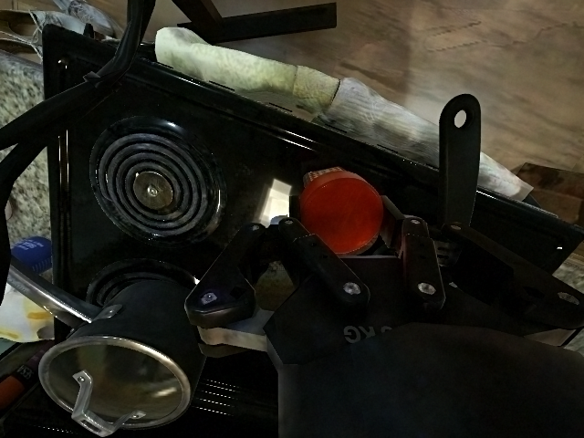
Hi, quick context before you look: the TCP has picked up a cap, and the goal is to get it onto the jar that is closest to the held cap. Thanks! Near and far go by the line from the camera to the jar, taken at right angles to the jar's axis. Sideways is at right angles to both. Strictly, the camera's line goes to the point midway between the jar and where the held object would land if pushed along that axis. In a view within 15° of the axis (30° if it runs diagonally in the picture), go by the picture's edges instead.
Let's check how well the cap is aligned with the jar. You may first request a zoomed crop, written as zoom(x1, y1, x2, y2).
zoom(230, 120, 410, 300)
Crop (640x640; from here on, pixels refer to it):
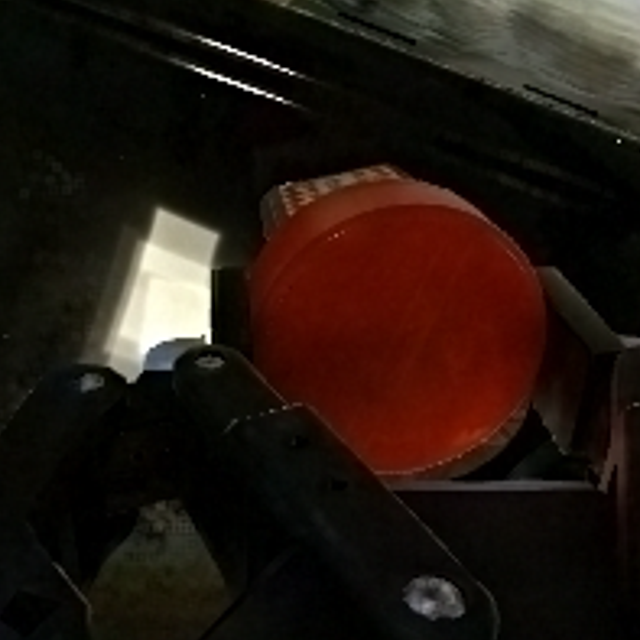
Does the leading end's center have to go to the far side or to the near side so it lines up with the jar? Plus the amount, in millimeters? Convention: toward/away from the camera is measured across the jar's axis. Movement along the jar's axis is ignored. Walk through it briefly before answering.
Leading end at (376, 310), jar at (423, 389)
Gap along the axis ≈ 8.2 mm
Pushed straight on, it lands at (370, 298)
Its miss has a component of 105.7 px to the near side
Scale that way ≈ 4.11 px/mm
Offset = 105.7 / 4.11 = 25.7 mm
Answer: Far side, 25.7 mm
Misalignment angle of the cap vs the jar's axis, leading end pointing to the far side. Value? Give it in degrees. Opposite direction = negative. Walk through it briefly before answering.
If it were straight, the cap would be seen about 21° from end-on
It's seen about 25° from end-on
Its back end leans 25 - 21 = 4° to the far side, so its leading end points to the near side
Answer: -4
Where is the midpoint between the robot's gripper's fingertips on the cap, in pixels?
(375, 304)
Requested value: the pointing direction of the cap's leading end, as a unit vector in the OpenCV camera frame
[-0.04, -0.42, 0.91]
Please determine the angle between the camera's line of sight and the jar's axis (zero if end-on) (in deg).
27 deg
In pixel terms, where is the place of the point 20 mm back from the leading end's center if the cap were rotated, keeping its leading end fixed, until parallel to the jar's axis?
(395, 343)
